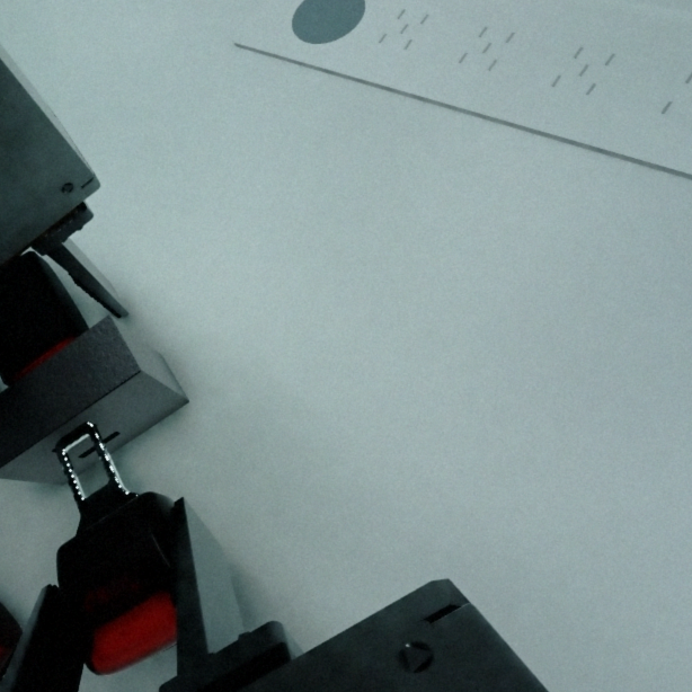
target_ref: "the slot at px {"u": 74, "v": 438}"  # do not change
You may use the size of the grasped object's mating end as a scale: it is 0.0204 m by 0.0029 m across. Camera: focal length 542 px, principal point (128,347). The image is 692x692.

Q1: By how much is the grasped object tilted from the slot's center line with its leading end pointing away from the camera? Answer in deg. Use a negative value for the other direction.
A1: 5
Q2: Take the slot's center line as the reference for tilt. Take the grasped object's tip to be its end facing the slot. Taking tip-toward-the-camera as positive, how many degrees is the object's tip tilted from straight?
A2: -5 degrees
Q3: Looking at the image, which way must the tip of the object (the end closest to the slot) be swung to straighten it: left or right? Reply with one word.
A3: left
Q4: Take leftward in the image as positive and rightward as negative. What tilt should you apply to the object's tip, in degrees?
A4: 2°
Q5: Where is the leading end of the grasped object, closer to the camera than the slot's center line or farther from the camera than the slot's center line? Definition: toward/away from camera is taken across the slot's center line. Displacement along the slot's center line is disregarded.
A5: closer
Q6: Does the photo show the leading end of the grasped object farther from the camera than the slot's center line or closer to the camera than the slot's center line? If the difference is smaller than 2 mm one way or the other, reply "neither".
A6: closer
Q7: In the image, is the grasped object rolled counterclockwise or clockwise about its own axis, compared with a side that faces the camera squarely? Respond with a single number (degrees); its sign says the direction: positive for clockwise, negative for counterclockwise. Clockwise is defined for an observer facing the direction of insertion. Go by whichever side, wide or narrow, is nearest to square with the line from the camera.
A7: -23
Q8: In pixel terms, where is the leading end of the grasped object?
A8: (72,431)
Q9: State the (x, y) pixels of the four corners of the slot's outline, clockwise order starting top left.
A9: (50,451), (92,423), (98,425), (57,452)
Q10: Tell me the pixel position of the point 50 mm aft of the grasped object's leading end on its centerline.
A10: (120,542)
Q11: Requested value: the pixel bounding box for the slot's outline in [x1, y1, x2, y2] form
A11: [50, 423, 98, 452]
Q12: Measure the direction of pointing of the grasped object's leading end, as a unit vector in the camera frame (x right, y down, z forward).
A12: [-0.40, -0.74, 0.53]
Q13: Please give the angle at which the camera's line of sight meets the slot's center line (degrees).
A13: 69°
